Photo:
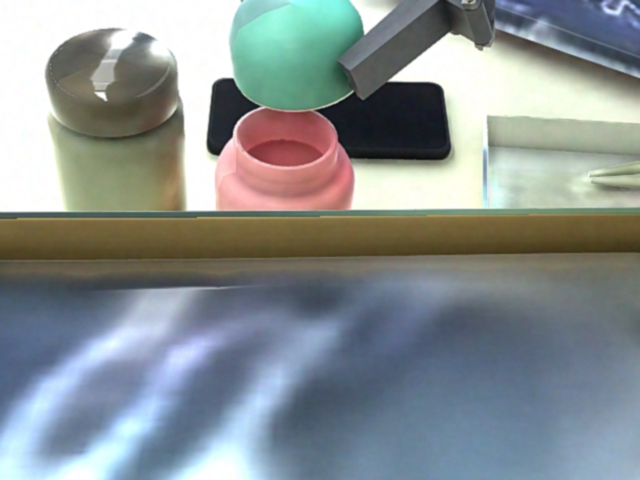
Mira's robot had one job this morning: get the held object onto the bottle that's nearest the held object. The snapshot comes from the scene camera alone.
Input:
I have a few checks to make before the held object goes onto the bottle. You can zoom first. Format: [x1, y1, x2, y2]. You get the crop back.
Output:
[140, 0, 420, 280]
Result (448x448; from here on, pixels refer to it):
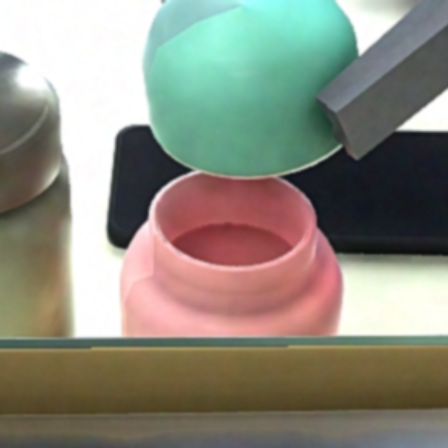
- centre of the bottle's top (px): (232, 218)
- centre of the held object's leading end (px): (256, 111)
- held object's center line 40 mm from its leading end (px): (242, 7)
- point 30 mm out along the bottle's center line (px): (233, 142)
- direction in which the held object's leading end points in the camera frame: [0.10, 0.71, 0.69]
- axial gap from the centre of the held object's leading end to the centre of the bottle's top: 2.5 cm
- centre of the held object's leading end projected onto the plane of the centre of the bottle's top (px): (255, 171)

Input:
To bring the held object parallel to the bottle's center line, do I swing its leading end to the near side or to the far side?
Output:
near side

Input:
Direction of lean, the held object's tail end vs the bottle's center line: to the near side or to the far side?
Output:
near side

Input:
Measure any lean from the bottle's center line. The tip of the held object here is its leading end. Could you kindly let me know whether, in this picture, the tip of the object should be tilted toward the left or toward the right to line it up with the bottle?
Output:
The tip should be tilted toward the left.

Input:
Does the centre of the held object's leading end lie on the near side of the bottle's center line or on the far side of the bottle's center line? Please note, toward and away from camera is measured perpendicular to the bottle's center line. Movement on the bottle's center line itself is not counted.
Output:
far side

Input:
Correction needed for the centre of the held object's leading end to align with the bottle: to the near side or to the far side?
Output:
near side

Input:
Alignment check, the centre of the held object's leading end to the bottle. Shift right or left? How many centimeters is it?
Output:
left, 0.7 cm

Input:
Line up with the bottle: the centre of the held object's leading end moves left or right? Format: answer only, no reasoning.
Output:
left
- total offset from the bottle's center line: 2.7 cm
